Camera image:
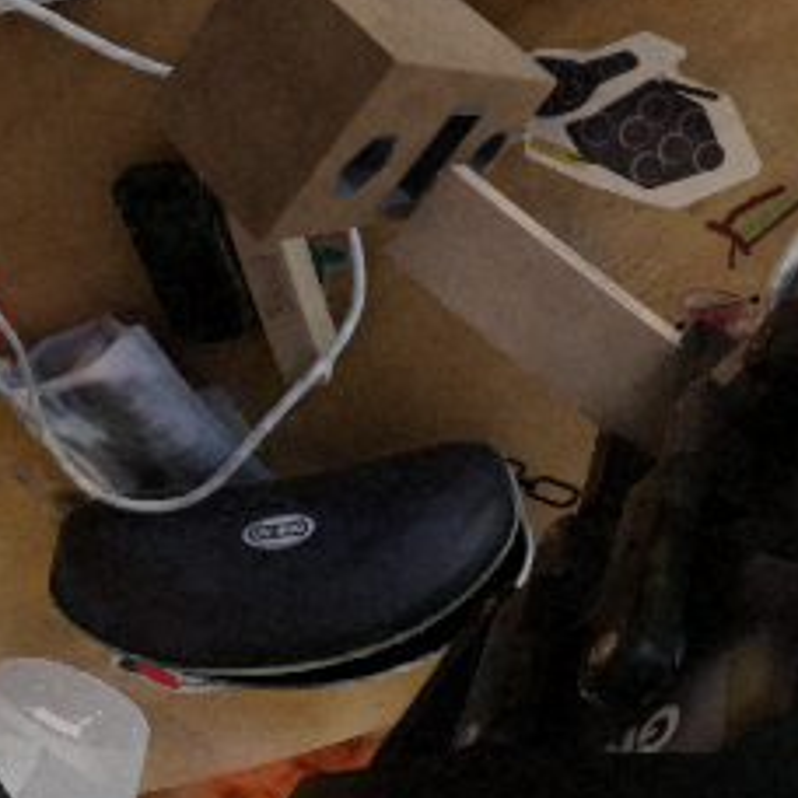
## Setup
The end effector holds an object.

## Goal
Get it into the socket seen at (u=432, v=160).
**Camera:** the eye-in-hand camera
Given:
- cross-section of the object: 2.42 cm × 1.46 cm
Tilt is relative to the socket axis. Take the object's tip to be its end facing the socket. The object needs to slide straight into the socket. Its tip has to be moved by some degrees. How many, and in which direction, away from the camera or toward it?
7 degrees, away from the camera.
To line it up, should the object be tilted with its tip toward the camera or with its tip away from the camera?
Tilt it 7° with its tip away from the camera.
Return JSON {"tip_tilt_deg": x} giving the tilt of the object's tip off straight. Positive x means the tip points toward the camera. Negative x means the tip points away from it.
{"tip_tilt_deg": 7}
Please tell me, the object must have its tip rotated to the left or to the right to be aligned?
To the right.
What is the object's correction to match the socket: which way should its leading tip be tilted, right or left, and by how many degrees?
Right, 3 degrees
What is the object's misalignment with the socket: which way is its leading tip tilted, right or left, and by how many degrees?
Left, 3 degrees
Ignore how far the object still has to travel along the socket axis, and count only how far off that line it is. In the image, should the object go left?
No
